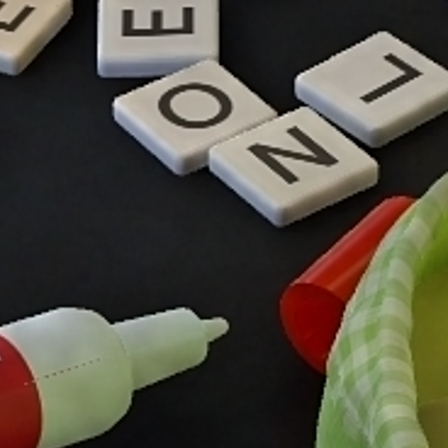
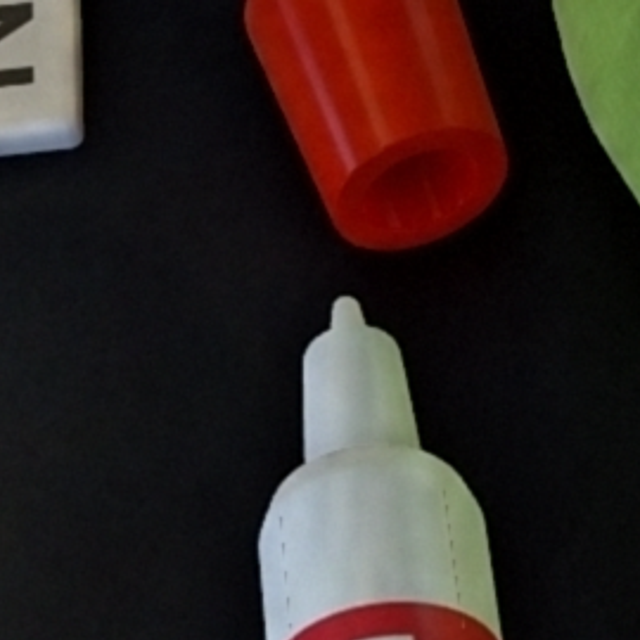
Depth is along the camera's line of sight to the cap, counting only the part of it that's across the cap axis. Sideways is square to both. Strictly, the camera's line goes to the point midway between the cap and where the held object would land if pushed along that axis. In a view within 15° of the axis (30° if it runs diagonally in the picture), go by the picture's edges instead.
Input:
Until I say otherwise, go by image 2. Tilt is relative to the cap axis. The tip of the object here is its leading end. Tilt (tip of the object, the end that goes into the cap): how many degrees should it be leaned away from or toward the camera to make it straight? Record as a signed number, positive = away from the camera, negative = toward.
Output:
-13°
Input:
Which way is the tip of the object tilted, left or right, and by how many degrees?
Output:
Right, 10 degrees
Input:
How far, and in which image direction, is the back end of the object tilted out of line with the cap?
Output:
10° to the left
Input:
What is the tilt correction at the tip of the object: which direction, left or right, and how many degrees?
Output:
Left, 10°
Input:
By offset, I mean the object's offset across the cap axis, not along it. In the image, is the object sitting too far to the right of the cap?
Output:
No
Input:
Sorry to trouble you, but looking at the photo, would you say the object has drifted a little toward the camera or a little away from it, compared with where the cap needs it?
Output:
toward
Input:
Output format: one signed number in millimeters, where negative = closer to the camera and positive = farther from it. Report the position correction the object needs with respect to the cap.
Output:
4
